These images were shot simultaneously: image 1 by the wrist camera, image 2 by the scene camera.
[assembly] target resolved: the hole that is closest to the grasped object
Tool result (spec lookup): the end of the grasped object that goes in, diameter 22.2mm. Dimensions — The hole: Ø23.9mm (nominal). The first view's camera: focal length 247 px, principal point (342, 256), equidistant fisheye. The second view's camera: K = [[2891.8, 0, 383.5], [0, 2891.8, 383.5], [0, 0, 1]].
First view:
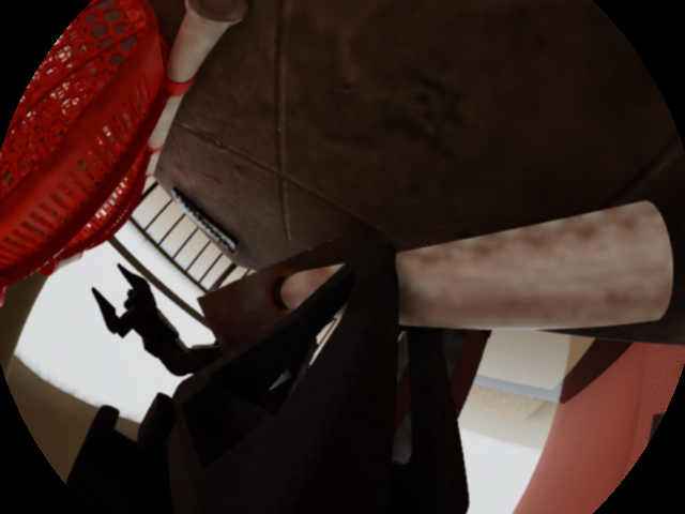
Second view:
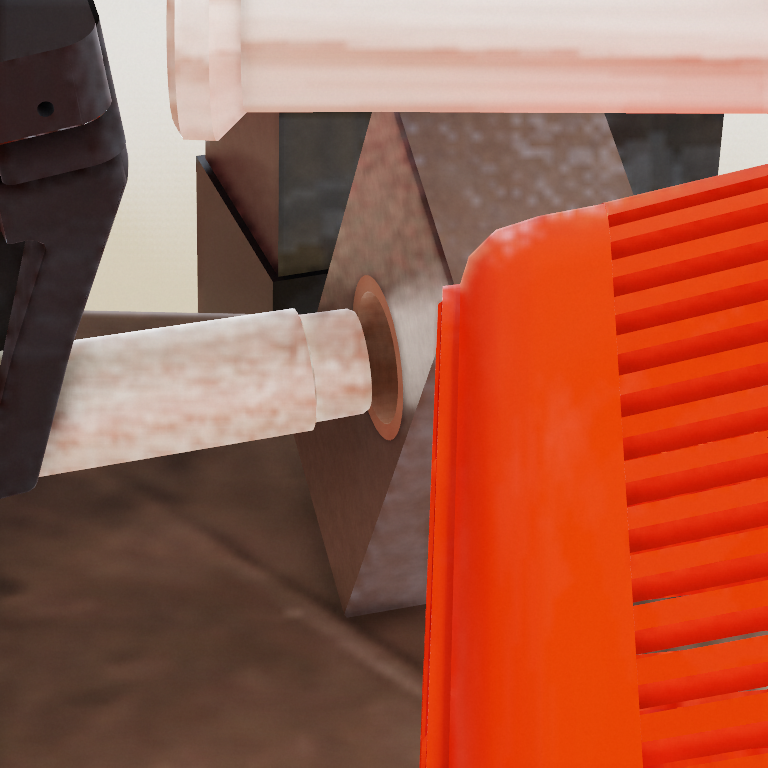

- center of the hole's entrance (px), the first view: (291, 292)
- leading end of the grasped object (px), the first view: (295, 292)
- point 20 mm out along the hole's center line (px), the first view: (305, 292)
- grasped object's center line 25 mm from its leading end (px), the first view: (319, 292)
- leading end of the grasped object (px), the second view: (360, 360)
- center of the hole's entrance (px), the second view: (377, 357)
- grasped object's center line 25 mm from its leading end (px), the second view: (223, 381)
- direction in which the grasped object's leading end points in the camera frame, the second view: [0.97, -0.16, 0.18]
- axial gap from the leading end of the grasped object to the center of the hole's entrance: 2.7 mm
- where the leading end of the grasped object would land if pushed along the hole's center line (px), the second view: (374, 358)
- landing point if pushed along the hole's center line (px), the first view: (293, 292)
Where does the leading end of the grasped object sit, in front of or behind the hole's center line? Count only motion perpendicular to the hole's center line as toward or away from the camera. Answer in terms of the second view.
behind
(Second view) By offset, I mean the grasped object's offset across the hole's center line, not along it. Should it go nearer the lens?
Yes
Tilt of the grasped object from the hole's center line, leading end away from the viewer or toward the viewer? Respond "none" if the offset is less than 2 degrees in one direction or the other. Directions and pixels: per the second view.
toward
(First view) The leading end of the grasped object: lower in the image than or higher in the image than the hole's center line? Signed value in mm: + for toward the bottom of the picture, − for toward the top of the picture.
0.2
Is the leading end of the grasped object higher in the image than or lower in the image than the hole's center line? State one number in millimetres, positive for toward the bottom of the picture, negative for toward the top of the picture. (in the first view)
0.2
